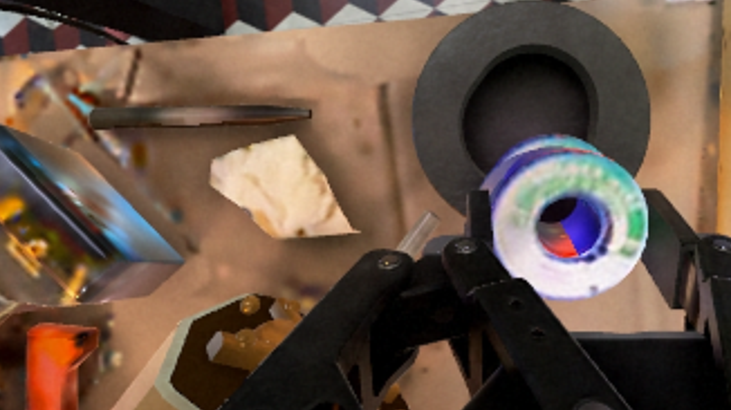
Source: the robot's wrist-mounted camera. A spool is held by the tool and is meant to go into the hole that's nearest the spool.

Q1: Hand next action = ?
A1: Swing the spool's tail end 5° left and 11° toward the top of the picture, pivoting on its leading end. Shift the spool 5.9 mm left and 35.0 mm toward the top of the picture. Then guide it straight in.
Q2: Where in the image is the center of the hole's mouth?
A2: (529, 118)
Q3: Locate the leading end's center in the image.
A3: (546, 208)
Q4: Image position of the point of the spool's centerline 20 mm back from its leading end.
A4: (555, 227)
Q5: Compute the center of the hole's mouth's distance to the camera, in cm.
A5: 19.6 cm
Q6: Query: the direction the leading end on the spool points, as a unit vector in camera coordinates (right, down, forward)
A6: [-0.02, -0.19, 0.98]
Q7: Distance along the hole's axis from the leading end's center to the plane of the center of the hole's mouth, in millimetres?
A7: Hard to tell from nearly end-on: probably 0 to 16 mm. A side view would help.
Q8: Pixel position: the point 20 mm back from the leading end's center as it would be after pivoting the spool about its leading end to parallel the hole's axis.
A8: (551, 217)
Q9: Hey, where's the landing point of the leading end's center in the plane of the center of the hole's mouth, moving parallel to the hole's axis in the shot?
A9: (544, 205)
